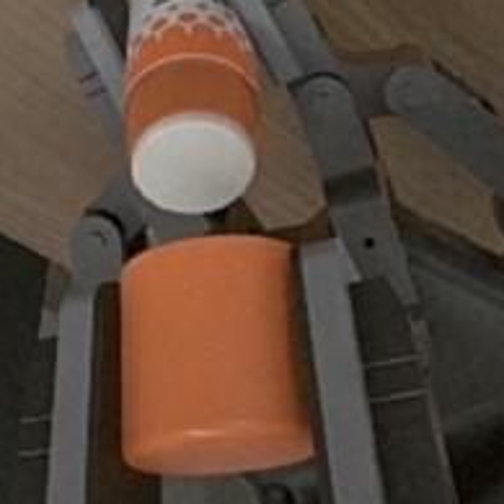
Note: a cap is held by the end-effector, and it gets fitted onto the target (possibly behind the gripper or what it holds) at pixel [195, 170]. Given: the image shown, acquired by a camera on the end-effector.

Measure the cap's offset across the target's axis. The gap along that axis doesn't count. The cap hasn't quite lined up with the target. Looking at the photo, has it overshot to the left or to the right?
It has overshot to the right.

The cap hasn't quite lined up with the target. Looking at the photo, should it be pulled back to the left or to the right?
It should be pulled back to the left.

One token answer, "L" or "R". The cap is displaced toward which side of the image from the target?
R

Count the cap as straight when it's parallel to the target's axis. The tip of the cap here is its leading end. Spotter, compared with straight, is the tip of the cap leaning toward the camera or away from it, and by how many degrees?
Toward the camera, 23°

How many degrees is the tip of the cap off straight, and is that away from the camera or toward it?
23°, toward the camera

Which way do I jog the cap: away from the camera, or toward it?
away
